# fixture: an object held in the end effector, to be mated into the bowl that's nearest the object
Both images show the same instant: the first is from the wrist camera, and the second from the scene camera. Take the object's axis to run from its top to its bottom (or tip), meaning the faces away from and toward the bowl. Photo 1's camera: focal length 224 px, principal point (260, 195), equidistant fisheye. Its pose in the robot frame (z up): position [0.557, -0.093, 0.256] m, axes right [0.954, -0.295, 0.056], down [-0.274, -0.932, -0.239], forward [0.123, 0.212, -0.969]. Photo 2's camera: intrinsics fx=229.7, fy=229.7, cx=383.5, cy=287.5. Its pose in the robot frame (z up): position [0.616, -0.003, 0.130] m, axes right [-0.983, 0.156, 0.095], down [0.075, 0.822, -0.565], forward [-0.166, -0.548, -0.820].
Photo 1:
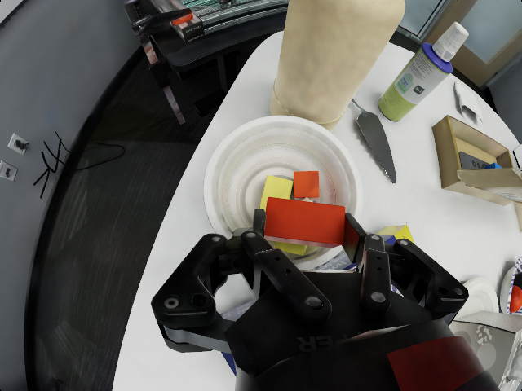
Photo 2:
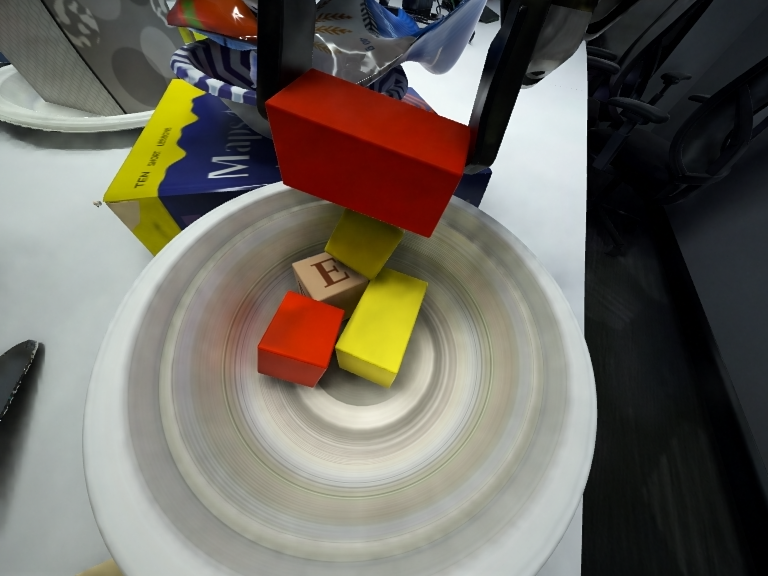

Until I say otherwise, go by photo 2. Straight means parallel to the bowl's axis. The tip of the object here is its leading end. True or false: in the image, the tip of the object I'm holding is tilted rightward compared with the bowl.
False

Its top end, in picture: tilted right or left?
right

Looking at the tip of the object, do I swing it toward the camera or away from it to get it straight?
Toward

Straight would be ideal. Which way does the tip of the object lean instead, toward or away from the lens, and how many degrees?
Away from the lens, 6°

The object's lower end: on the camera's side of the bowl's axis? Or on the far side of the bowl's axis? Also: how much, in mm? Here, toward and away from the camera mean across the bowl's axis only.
Far side, 39.9 mm
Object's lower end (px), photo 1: (300, 227)
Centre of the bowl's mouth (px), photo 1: (288, 186)
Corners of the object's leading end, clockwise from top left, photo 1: (268, 205), (336, 214), (333, 248), (262, 239)
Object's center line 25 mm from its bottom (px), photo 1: (305, 220)
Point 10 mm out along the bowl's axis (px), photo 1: (290, 183)
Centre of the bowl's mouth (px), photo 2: (366, 291)
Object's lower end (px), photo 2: (368, 189)
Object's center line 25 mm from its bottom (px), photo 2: (378, 122)
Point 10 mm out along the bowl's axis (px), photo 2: (367, 274)
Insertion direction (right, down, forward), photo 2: [-0.10, 0.56, 0.82]
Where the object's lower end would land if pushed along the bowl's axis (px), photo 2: (367, 218)
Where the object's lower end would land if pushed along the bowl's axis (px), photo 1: (297, 228)

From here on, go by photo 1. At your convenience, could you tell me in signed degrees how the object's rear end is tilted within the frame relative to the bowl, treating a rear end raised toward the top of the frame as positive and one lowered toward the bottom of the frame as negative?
+5°

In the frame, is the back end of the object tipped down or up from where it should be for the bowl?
up
